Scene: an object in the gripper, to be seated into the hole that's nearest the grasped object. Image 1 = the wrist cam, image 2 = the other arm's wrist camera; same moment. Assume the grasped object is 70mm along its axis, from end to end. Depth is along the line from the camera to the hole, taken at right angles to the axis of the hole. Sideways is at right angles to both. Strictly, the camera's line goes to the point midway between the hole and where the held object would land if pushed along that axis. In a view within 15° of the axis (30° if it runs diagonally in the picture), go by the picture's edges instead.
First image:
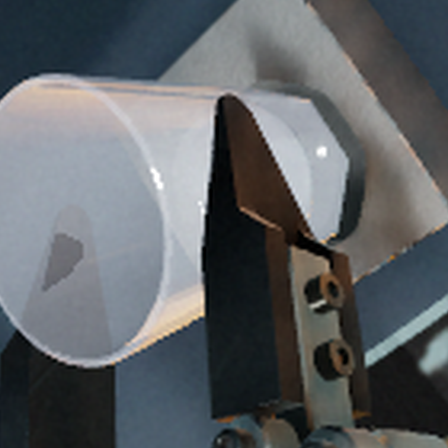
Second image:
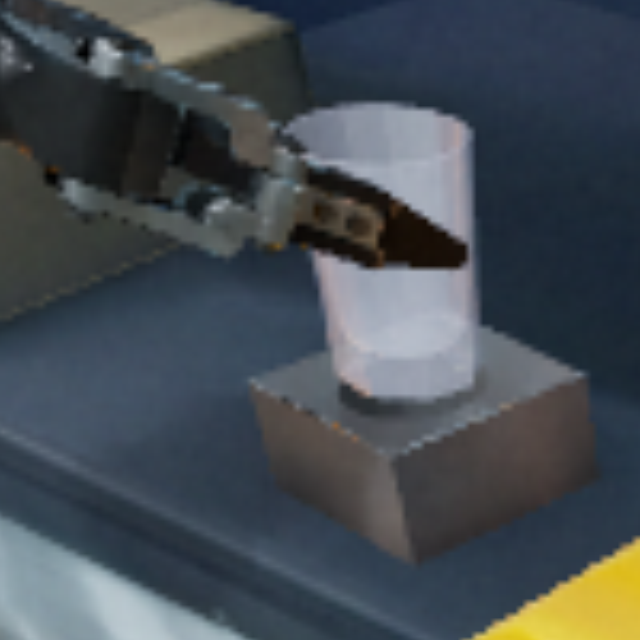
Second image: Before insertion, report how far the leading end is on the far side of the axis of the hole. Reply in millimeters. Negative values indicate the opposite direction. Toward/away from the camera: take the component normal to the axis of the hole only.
-0.2

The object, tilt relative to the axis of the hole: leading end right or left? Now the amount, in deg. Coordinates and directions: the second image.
4 deg left

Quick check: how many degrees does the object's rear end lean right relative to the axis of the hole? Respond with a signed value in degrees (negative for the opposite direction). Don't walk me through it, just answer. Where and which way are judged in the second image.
4

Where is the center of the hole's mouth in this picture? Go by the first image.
[281, 173]

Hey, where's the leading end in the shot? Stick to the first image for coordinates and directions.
[274, 175]

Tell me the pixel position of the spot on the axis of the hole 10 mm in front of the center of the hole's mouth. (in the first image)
[260, 181]

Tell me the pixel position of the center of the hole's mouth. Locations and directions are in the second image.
[413, 384]

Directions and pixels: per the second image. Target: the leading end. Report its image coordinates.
[411, 374]

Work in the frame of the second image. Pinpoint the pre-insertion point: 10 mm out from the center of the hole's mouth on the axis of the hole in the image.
[406, 353]

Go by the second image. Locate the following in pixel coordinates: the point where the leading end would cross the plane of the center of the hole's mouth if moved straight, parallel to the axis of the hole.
[414, 385]

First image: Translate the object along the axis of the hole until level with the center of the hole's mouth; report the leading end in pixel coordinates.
[282, 172]

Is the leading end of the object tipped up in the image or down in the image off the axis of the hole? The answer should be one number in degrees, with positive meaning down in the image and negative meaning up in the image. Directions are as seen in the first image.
4
